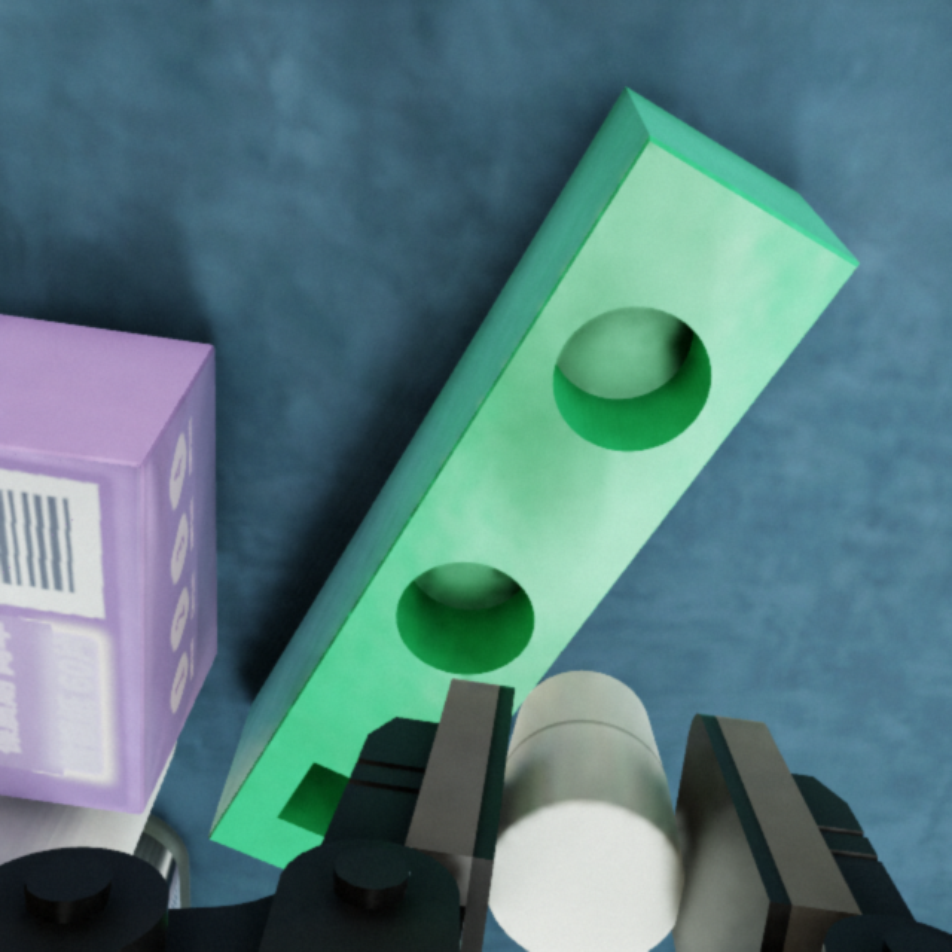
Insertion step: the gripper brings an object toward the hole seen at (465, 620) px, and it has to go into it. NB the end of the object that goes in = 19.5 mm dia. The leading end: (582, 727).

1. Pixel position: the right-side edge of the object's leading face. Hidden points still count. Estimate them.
(650, 730)
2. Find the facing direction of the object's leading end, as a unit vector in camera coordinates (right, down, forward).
[0.09, -0.32, 0.94]
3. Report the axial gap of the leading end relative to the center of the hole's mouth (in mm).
34.1
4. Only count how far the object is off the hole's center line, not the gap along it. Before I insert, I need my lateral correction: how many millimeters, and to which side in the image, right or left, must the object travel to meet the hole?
16.5 mm, left
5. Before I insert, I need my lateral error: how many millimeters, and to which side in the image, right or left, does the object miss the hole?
16.5 mm, right
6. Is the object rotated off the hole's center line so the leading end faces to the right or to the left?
right
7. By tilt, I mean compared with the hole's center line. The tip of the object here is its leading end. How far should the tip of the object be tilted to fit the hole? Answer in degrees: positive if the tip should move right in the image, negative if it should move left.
-2.8°
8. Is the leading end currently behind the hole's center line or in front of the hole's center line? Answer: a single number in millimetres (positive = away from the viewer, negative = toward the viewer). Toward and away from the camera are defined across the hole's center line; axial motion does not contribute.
-8.6
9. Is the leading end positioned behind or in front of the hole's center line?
in front
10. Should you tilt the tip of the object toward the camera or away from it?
toward
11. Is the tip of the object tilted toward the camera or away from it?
away
